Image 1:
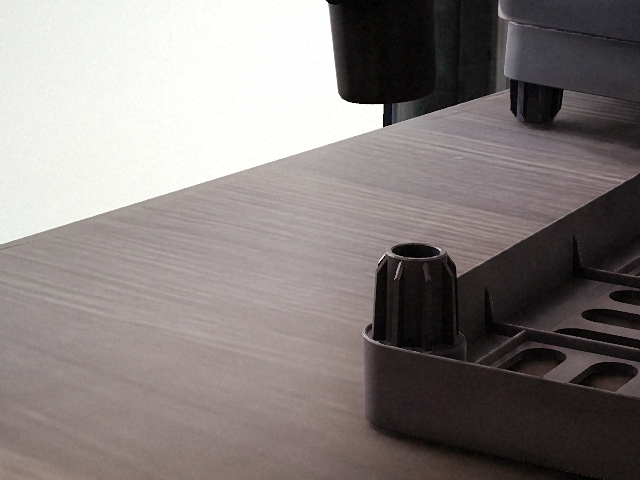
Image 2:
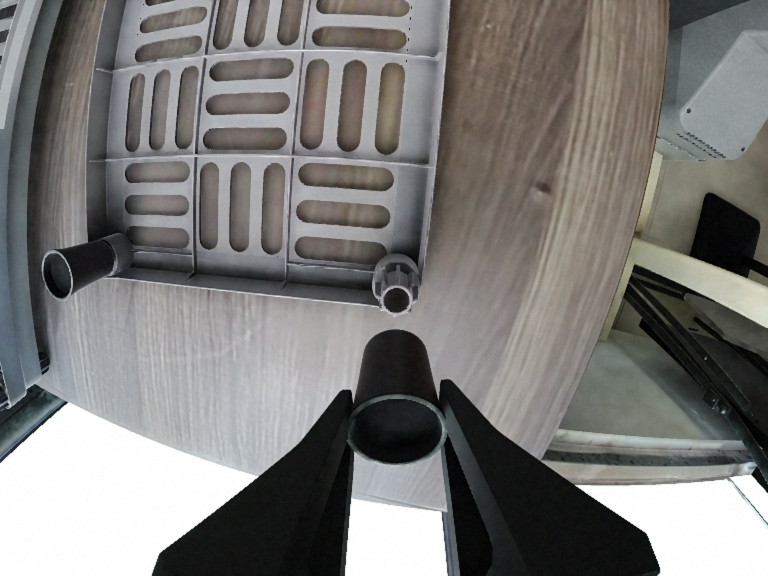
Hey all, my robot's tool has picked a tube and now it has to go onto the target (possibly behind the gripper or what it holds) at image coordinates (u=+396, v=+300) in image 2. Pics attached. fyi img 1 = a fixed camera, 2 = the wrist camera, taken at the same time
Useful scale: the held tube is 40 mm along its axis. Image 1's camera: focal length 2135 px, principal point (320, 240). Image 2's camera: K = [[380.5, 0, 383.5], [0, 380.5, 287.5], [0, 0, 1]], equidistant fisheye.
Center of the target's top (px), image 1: (416, 250)
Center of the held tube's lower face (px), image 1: (387, 95)
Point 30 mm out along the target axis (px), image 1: (420, 124)
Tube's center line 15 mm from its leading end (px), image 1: (383, 30)
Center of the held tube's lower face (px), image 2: (395, 355)
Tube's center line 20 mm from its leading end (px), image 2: (395, 389)
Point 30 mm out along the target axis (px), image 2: (396, 327)
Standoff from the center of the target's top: 36 mm
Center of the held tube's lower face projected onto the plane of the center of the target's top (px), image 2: (395, 318)
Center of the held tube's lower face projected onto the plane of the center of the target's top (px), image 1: (383, 244)
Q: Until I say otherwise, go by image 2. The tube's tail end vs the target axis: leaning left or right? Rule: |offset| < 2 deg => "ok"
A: ok
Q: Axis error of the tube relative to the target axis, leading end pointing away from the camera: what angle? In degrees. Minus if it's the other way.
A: -5.5
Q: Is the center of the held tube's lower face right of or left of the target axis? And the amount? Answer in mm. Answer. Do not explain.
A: 1 mm left
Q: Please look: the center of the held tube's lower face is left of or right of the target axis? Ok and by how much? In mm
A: 1 mm left
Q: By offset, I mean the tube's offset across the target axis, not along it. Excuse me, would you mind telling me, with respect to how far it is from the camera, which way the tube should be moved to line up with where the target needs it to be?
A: Nearer the camera
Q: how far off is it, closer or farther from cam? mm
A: farther, 8 mm
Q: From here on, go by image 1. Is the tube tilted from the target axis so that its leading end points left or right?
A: Right
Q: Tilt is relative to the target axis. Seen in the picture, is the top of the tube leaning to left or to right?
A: left
